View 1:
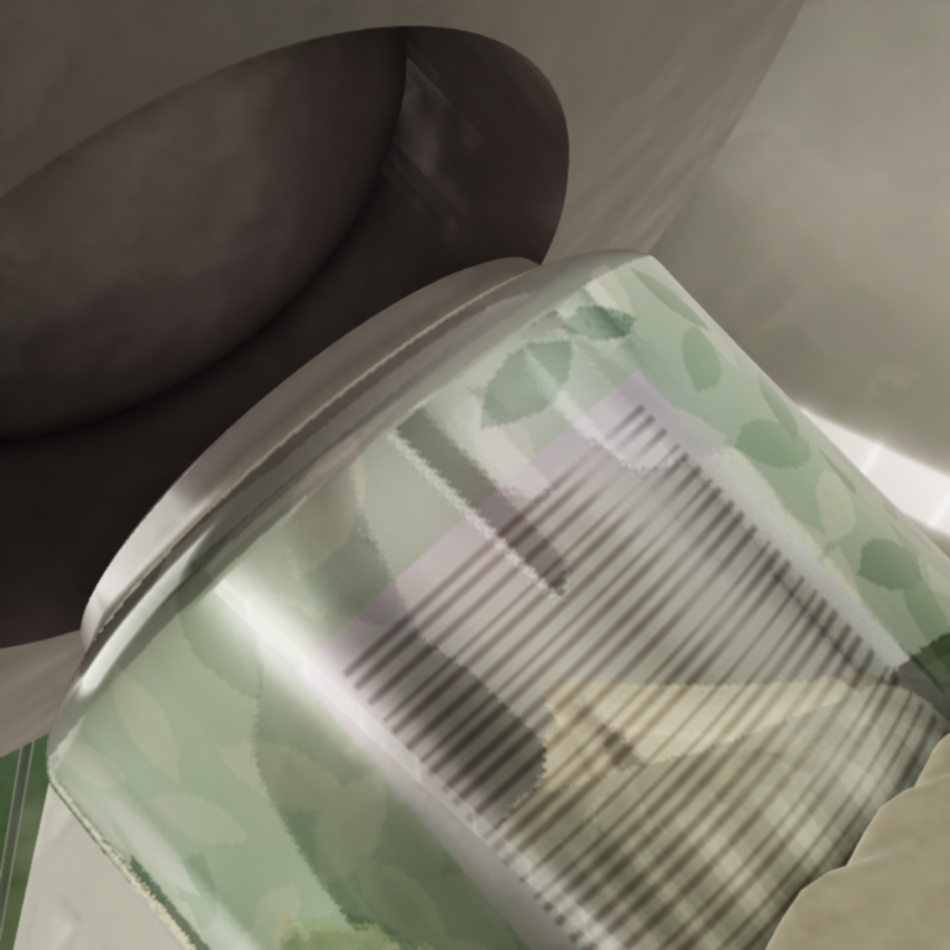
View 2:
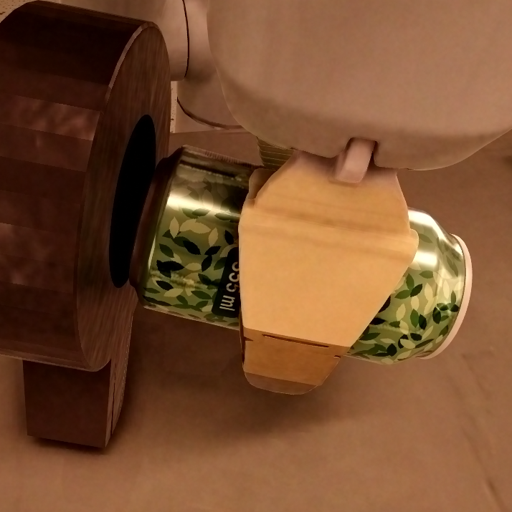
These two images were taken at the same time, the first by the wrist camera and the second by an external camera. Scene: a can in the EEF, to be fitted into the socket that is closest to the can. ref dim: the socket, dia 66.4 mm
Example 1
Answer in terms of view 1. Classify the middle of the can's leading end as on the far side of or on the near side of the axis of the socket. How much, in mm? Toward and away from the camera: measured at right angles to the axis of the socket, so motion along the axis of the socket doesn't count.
6.7 mm to the far side

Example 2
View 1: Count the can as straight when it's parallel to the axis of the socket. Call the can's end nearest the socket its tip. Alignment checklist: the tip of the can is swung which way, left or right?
left

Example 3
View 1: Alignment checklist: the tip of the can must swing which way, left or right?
right

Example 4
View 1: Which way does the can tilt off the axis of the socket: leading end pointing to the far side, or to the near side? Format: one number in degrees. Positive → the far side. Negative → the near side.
-5

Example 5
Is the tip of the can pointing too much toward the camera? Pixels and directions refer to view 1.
Yes
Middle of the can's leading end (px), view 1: (333, 459)
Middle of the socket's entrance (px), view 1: (277, 401)
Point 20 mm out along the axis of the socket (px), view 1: (421, 582)
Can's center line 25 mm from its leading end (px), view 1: (512, 662)
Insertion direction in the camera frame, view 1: [-0.63, -0.75, 0.18]
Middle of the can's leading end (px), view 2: (146, 221)
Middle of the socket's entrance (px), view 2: (135, 203)
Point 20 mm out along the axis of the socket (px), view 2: (186, 212)
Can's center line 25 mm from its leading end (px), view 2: (208, 237)
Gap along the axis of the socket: 5.0 mm
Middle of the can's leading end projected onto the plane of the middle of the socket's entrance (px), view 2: (134, 219)
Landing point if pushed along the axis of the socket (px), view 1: (302, 420)

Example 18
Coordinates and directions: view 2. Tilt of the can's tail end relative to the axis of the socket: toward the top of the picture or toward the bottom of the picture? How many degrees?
4° down
